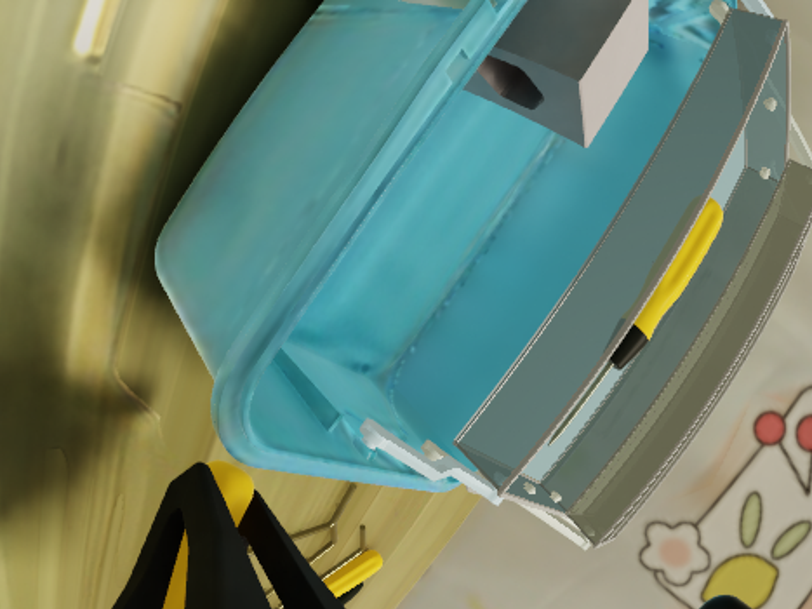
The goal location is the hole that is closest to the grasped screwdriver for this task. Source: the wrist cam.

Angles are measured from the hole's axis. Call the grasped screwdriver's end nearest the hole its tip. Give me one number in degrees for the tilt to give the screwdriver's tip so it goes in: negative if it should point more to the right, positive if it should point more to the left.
-8°

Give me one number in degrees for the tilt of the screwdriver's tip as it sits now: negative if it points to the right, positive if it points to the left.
+8°

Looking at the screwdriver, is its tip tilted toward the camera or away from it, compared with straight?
away

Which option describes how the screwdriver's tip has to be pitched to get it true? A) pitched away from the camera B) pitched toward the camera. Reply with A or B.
B

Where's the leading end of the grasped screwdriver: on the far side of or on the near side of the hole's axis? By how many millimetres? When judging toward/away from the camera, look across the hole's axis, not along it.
near side, 9 mm

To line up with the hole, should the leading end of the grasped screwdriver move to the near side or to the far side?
far side
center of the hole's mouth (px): (509, 83)
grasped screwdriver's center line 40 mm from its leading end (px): (173, 585)
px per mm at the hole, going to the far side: 1.4
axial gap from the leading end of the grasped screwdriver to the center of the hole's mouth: 139 mm
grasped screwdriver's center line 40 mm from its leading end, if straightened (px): (172, 555)
